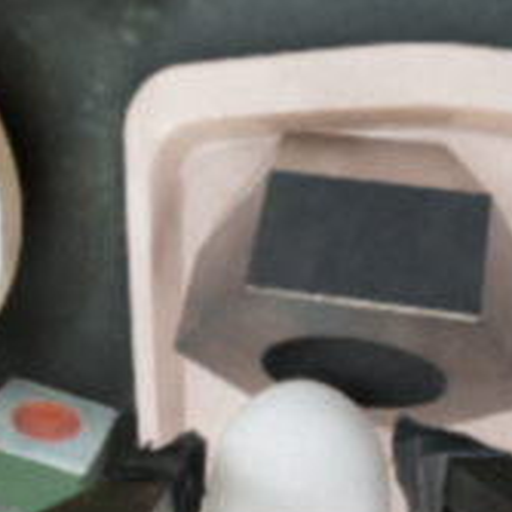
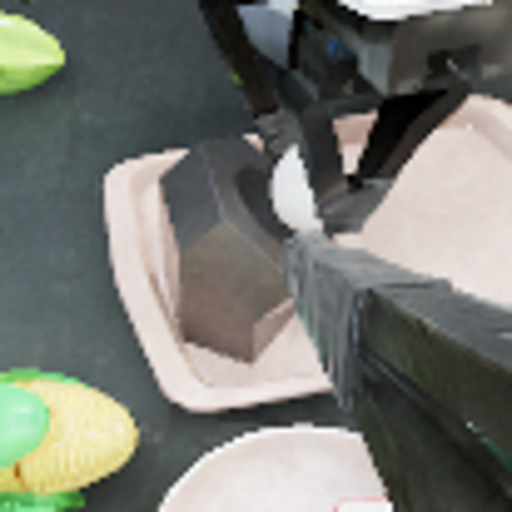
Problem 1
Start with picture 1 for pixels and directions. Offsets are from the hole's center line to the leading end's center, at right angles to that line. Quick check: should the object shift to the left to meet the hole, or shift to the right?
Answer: It should shift to the right.
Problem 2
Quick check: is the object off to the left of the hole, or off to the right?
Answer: It's off to the left.
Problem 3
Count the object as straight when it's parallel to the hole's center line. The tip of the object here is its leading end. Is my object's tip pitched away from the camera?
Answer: No.
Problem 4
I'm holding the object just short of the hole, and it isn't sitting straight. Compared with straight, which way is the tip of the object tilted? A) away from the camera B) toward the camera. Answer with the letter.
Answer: B
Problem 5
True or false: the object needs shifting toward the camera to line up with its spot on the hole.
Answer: False
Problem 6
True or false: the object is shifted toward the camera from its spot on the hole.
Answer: True
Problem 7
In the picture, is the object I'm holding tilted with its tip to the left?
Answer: Yes
